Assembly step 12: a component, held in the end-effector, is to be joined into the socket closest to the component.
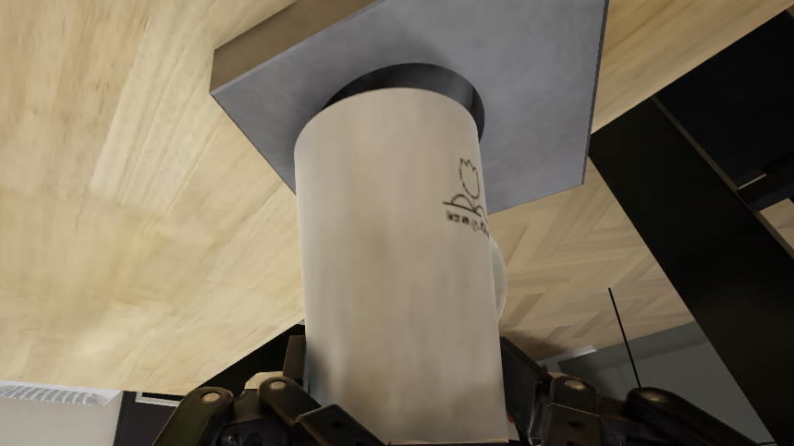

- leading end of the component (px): (382, 153)
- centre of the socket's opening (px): (394, 147)
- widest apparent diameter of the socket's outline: 183 px
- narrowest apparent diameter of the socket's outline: 133 px
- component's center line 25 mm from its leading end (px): (386, 200)
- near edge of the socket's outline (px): (377, 69)
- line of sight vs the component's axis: 55.1°
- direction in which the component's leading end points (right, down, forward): [-0.02, -0.94, 0.33]
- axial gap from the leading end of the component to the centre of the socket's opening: 11 mm
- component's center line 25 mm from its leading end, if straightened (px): (391, 192)
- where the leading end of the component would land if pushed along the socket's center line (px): (379, 138)
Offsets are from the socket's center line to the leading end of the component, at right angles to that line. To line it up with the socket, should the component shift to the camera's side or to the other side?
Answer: the other side
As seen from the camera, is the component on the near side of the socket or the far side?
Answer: near
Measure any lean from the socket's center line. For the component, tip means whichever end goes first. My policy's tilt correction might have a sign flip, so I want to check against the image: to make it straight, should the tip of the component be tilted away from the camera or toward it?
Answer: The tip should be tilted away from the camera.
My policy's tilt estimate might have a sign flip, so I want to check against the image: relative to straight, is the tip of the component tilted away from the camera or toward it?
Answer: The tip is tilted toward the camera.
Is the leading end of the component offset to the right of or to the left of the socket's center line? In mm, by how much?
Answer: left, 6 mm
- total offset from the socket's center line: 10 mm
